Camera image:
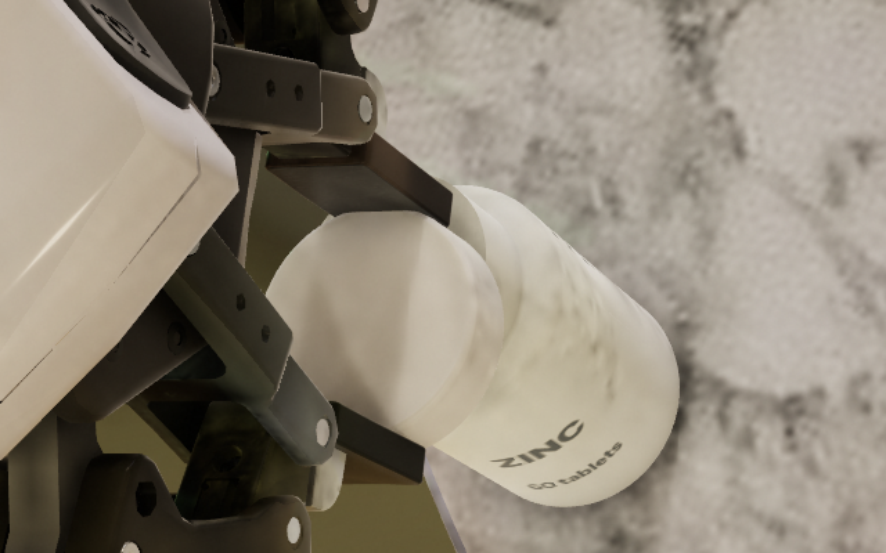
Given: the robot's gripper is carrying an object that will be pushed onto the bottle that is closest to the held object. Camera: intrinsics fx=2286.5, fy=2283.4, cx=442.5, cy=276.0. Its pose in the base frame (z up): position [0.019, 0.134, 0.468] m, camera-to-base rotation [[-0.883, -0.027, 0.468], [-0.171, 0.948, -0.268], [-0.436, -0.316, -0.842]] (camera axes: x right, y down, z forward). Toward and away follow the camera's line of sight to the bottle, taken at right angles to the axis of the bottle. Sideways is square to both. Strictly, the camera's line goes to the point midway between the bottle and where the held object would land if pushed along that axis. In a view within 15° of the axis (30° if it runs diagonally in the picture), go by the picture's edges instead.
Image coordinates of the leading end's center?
(393, 340)

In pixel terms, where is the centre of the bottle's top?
(392, 269)

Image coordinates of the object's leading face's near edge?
(481, 400)

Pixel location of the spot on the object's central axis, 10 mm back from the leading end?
(369, 325)

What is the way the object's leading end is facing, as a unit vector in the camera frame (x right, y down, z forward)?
[0.44, 0.31, 0.84]

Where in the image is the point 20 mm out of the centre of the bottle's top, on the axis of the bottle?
(343, 235)

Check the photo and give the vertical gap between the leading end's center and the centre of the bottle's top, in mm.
4.6 mm

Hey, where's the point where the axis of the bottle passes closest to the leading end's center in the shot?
(381, 261)

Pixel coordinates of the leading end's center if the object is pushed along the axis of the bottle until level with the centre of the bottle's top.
(404, 347)

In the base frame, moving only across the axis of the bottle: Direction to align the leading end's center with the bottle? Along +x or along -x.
+x

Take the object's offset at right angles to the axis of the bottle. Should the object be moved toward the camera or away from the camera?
away from the camera

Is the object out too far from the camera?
No

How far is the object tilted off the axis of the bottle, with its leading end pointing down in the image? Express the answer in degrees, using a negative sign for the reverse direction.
0

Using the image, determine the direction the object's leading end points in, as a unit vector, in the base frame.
[0.00, -0.01, -1.00]

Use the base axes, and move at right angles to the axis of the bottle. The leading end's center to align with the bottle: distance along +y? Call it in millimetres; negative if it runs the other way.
-15.8

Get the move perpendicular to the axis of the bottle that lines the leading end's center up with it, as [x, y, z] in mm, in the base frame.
[5.9, -15.8, 0.0]

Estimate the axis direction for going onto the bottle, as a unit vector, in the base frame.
[0.00, 0.00, -1.00]

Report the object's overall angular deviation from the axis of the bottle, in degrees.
0°
